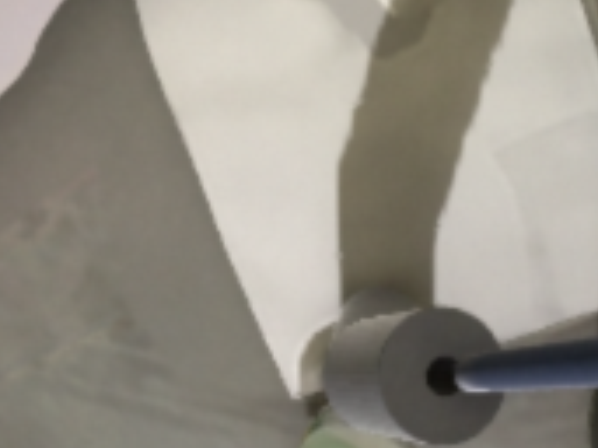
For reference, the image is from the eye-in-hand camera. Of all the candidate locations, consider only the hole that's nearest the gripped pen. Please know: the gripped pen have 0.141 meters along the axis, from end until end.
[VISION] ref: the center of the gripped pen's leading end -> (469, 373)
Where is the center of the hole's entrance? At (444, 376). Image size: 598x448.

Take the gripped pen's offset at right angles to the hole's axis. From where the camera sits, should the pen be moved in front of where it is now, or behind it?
in front
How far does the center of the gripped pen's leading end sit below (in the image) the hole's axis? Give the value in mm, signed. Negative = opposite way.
-1
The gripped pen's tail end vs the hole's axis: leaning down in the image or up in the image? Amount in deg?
up, 2°
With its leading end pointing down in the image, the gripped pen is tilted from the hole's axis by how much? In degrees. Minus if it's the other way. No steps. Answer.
2
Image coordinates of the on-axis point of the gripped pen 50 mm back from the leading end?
(586, 362)
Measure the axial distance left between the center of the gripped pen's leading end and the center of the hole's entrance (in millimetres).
10 mm
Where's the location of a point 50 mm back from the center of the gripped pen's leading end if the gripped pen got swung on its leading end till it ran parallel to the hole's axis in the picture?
(583, 372)
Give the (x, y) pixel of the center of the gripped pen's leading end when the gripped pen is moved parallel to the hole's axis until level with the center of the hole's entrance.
(452, 373)
